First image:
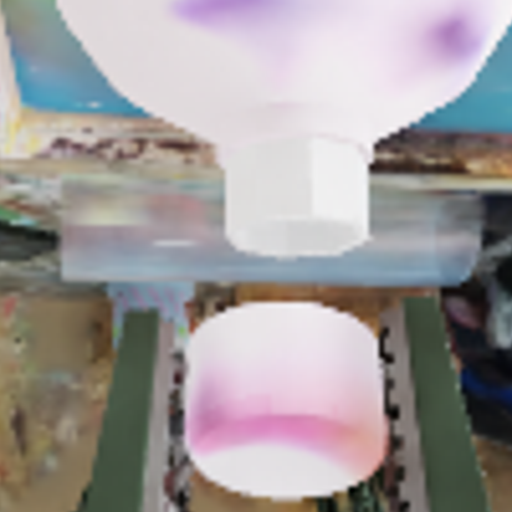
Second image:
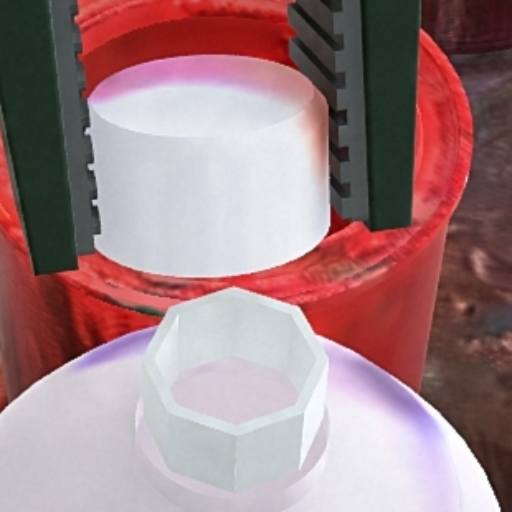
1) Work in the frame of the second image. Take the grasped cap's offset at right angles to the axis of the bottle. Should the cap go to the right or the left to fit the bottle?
It should go to the right.

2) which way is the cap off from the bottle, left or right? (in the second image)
left

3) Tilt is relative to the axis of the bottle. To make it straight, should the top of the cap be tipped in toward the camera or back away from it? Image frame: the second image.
It should be tipped 21 degrees in toward the camera.

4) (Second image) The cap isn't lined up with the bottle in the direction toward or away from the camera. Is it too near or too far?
Too far

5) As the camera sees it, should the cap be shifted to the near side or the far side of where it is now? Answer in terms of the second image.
the near side

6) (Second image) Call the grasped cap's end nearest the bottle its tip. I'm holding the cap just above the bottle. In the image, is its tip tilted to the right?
Yes
